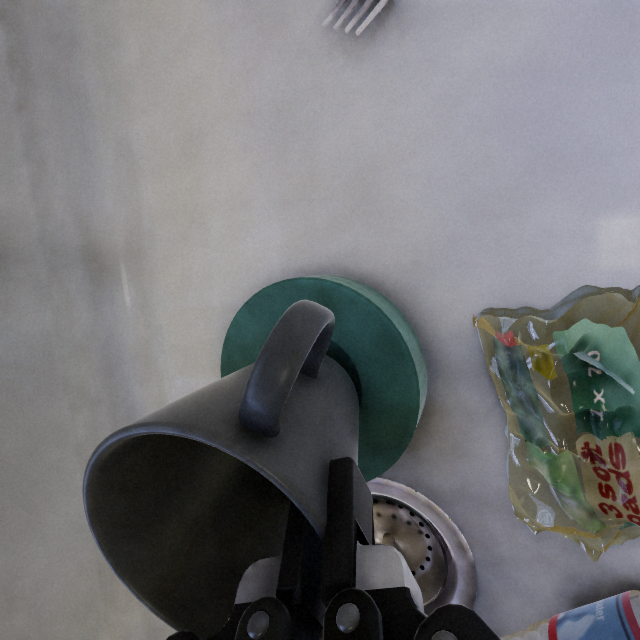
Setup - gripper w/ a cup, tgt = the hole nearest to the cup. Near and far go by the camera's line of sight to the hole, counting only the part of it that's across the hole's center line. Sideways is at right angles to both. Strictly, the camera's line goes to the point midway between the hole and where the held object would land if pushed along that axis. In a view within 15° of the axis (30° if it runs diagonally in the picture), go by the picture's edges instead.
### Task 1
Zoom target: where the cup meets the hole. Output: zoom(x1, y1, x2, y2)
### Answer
zoom(90, 200, 470, 580)
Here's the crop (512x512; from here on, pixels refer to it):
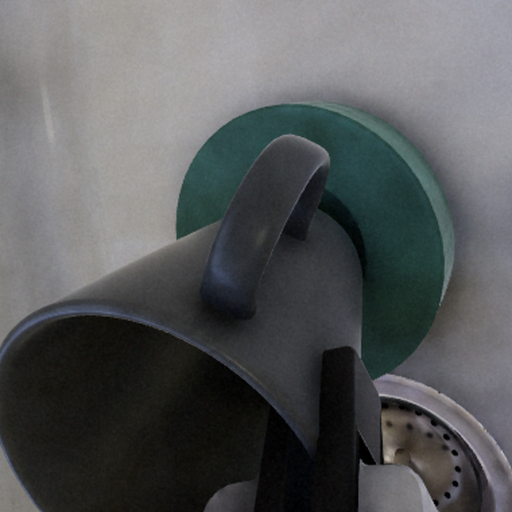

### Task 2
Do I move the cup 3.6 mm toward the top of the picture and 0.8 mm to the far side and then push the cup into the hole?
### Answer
No. Tilt the cup's tail end 10.6° toward the top of the picture, pivoting on its leading end. Then make that move, and slide it straight in.

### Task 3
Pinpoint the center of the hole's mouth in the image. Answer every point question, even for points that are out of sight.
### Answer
(294,251)

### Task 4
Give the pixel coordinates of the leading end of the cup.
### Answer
(292,263)

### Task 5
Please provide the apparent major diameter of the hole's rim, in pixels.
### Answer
150

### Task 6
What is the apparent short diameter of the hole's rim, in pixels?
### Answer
128

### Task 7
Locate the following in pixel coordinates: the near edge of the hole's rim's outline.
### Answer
(348,209)

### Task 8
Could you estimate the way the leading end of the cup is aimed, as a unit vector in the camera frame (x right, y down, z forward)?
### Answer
[0.30, -0.31, 0.90]

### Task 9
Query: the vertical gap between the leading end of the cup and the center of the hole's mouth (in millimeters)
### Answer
7.5

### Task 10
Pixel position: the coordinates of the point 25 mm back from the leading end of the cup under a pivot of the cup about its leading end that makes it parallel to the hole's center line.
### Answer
(263,286)

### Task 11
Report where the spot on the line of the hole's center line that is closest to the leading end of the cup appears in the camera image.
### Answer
(286,257)

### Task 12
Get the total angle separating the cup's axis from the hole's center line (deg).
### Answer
10.7
